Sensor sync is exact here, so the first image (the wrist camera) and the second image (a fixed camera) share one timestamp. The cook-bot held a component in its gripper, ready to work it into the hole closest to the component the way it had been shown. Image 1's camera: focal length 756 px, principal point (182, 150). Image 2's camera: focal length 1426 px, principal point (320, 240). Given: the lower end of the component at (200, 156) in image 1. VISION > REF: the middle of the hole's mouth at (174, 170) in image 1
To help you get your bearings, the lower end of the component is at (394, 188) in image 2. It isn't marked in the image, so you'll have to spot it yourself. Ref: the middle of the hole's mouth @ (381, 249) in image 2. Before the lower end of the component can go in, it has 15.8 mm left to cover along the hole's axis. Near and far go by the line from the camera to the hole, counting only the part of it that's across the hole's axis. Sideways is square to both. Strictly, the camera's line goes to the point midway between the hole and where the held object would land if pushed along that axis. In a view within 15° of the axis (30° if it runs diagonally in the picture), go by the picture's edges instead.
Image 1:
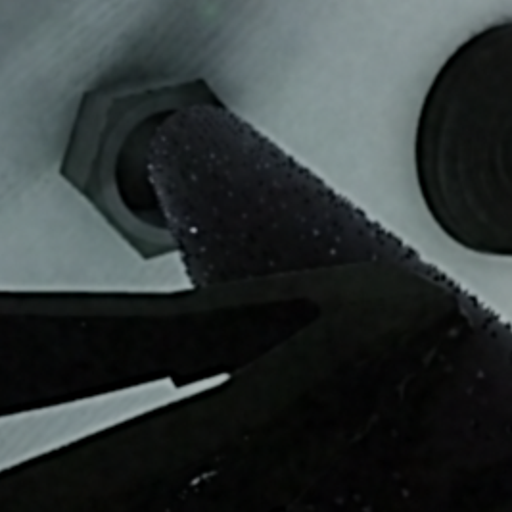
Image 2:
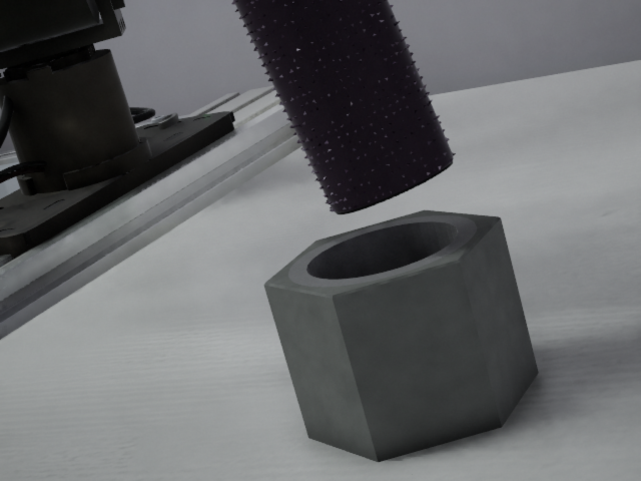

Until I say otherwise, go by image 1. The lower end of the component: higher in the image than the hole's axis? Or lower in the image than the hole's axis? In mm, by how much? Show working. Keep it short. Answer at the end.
Leading end at (200, 156), hole at (174, 170)
Gap along the axis ≈ 15.8 mm
Pushed straight in, it lands at (185, 150)
Its miss has a component of 22.1 px toward the top of the picture
Scale that way ≈ 2.9 px/mm
Offset = 22.1 / 2.9 = 7.6 mm
So: Higher, 7.6 mm

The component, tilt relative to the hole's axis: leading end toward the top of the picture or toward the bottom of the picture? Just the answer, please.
Up

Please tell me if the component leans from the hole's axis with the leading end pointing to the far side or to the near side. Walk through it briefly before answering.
Leading end at (200, 156)
50 mm back along its center line: (236, 204)
If it were straight, that would be at (265, 182)
The difference has a component of 16.9 px to the near side
At about 3.41 px/mm, that's 16.9 / 3.41 = 5.0 mm
Its back end leans asin(5.0 / 50) = 6° that way, so its leading end points to the far side
So: Far side
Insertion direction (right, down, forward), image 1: [-0.32, -0.13, 0.94]
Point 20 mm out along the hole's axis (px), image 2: (363, 179)
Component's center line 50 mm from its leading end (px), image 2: (317, 13)
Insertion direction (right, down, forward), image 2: [0.26, 0.93, 0.25]
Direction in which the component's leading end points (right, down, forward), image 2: [0.41, 0.90, 0.14]
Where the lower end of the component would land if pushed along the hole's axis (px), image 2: (409, 243)
